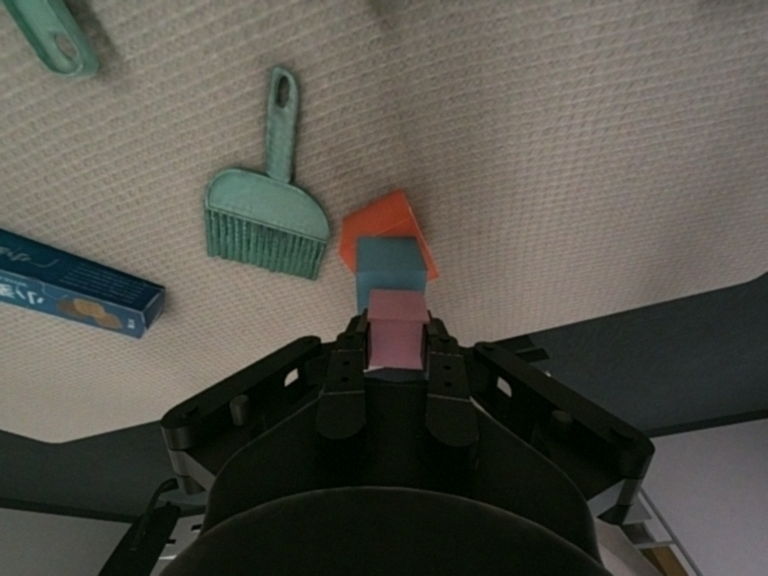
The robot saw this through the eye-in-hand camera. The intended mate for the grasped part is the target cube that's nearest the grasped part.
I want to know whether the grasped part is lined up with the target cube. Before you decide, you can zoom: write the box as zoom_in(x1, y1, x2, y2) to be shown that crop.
zoom_in(350, 220, 520, 390)
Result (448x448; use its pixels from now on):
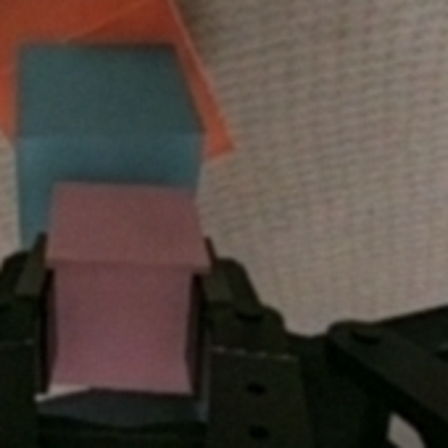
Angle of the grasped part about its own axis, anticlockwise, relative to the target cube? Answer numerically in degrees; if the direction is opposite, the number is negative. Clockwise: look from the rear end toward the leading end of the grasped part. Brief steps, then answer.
Across its leading end, its midline runs from [56, 241] to [188, 245]
Matched to the target cube, that would run from [56, 240] to [188, 246]
So it's rolled about 1° anticlockwise
Final answer: +1
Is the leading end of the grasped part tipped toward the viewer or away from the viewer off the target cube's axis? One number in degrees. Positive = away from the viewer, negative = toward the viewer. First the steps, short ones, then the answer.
If it were straight, the grasped part would be seen about 46° from end-on
It's seen about 32° from end-on
Its rear end leans 46 - 32 = 14° toward the viewer, so its leading end points away from the viewer
Final answer: +14
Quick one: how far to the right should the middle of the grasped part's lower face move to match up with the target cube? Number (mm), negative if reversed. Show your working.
Leading end at [122, 243], target cube at [107, 207]
Gap along the axis ≈ 15.0 mm
Pushed straight on, it lands at [116, 205]
Its miss has a component of 9.3 px to the right
Scale that way ≈ 3.54 px/mm
Offset = 9.3 / 3.54 = 2.6 mm
Final answer: -2.6
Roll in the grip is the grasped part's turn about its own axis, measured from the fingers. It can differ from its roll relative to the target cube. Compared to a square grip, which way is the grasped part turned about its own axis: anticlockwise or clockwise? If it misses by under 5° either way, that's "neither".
neither
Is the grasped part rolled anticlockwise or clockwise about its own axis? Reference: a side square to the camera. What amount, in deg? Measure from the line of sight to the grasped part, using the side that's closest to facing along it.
0°
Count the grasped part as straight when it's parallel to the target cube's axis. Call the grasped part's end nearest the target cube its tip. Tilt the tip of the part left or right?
Left
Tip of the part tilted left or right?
Right
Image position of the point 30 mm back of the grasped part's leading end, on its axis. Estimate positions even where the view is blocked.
[120, 314]
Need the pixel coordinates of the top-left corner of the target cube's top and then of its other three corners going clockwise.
[12, 136], [208, 132], [184, 265], [20, 271]
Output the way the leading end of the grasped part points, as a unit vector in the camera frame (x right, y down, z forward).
[0.06, -0.44, 0.90]
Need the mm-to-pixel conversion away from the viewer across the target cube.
2.6
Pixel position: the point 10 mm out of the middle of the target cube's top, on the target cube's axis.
[110, 232]
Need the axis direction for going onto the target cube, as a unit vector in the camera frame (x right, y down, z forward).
[-0.07, -0.64, 0.76]
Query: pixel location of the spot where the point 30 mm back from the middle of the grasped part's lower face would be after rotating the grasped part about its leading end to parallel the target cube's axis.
[136, 337]
